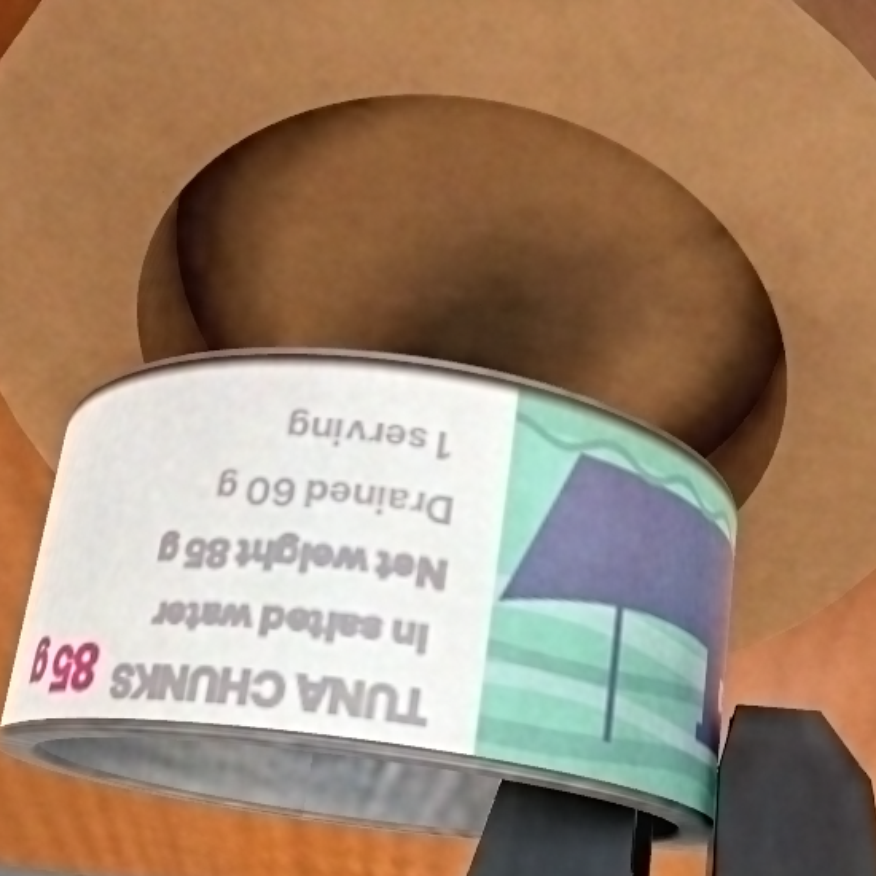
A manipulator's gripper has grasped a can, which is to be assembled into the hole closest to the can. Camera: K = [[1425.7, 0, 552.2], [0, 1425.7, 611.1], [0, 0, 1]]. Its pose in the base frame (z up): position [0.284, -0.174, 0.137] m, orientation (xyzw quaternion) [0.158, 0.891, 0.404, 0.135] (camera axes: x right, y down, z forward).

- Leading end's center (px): (410, 484)
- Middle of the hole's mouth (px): (460, 390)
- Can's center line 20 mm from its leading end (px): (381, 679)
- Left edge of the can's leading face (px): (76, 430)
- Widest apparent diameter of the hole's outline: 659 px
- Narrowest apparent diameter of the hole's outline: 493 px
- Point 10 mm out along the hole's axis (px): (445, 455)
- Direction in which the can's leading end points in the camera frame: [0.11, -0.96, 0.24]
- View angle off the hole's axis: 42°
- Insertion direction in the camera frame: [0.11, -0.76, 0.64]
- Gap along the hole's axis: 14.5 mm
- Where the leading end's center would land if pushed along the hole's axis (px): (434, 388)
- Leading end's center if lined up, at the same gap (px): (437, 487)
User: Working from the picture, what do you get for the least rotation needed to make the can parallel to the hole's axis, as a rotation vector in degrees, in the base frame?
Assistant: [23, -11, 0]
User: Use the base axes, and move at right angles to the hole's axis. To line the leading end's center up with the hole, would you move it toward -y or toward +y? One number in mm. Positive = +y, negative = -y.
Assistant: 1.1
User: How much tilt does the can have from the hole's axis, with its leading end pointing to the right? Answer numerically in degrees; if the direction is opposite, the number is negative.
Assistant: -5
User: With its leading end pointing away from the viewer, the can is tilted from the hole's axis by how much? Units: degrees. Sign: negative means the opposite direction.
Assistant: -25
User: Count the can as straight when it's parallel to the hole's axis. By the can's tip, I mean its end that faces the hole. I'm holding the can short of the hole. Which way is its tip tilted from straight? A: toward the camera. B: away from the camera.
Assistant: A
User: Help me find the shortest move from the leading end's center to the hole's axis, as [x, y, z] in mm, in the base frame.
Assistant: [-2.5, 1.1, 0.0]
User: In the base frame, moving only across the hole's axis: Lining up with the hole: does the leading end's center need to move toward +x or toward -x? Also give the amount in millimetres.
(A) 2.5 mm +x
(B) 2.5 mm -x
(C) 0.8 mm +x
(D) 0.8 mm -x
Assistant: B
